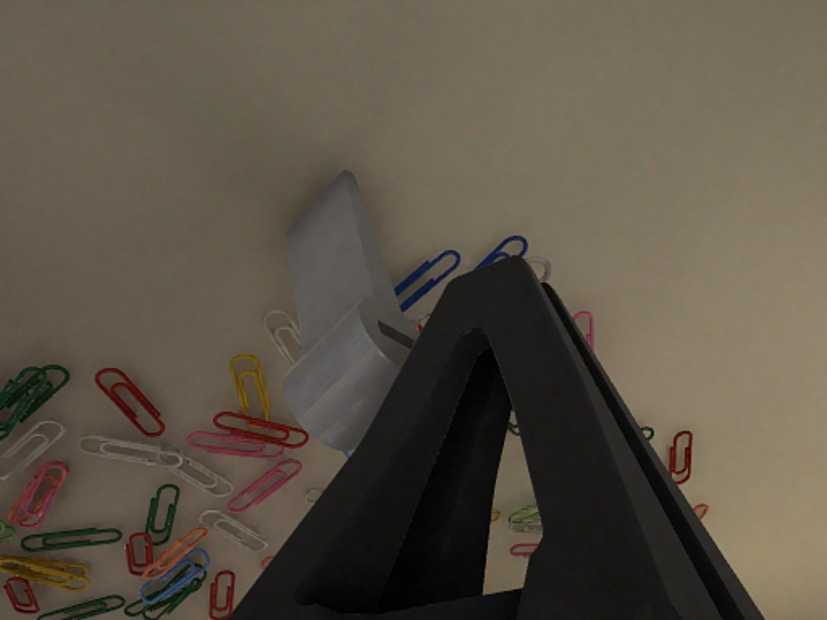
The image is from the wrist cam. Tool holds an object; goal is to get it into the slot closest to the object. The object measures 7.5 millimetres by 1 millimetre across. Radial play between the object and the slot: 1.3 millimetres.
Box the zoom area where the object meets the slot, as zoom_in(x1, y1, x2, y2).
zoom_in(320, 270, 490, 440)
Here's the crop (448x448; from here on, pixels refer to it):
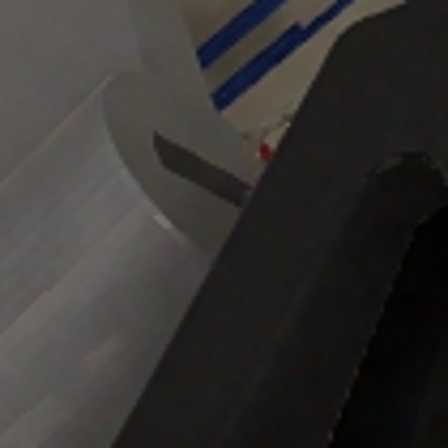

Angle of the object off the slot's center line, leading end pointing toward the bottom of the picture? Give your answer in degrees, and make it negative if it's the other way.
-11.7

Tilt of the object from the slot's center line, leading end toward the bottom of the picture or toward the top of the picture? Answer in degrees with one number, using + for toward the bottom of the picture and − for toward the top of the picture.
-11.7

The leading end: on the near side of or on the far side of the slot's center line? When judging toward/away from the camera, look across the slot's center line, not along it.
Far side

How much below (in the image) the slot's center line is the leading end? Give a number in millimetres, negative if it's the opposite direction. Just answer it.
2.1

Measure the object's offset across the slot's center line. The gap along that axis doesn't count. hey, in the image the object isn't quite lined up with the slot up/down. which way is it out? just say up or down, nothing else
down

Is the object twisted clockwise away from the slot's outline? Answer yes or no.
Yes

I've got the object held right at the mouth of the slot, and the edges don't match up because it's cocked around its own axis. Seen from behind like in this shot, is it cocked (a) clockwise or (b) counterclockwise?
a
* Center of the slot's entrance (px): x=208, y=176
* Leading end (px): x=254, y=177
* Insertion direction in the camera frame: [-0.67, 0.64, 0.38]
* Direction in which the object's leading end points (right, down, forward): [-0.80, 0.48, 0.36]
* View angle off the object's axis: 67.9°
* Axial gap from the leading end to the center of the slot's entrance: 1.5 mm
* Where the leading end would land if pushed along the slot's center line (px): x=238, y=192
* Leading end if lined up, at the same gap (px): x=224, y=162
